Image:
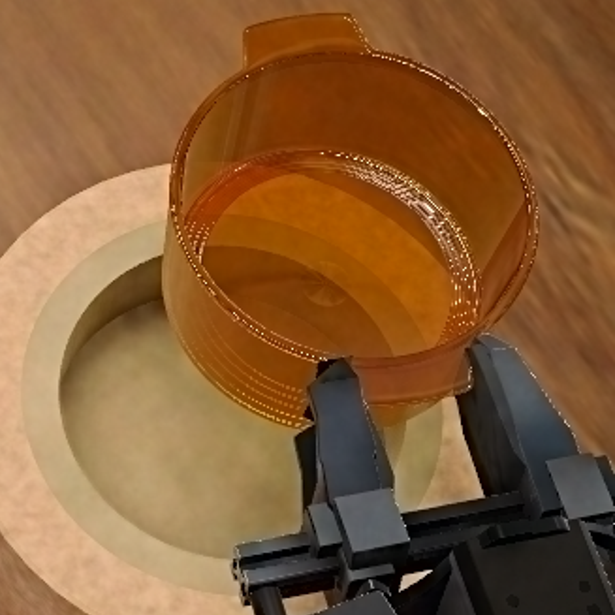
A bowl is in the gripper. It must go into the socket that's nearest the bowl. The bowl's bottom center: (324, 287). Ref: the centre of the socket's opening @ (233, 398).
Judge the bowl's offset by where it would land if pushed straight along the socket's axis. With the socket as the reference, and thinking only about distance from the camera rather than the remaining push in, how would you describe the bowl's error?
Further from the camera than the target

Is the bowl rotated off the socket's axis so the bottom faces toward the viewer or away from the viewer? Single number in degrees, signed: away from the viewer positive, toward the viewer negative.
0

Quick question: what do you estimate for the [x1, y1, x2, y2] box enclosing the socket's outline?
[59, 246, 406, 559]

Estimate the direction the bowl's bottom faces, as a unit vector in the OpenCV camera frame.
[-0.11, 0.45, 0.89]

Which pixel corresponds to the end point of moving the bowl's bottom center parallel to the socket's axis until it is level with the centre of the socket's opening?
(315, 311)
